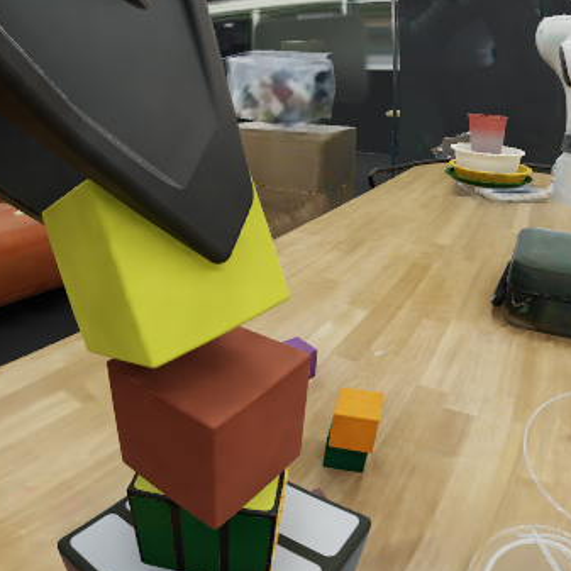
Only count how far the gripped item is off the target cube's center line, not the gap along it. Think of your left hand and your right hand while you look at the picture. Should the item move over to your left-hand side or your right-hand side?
It should move over to the right-hand side.
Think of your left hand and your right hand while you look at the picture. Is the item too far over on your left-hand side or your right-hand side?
It's too far over on the left-hand side.
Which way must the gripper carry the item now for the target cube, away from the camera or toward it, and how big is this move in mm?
Away from the camera, 2 mm.
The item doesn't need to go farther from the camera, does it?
Yes, it does.
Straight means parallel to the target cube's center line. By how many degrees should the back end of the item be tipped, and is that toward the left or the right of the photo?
16°, toward the right.
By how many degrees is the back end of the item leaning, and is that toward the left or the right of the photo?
16°, toward the left.
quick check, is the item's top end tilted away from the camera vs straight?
yes
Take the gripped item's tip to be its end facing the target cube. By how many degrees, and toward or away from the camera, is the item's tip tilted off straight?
16 degrees, toward the camera.
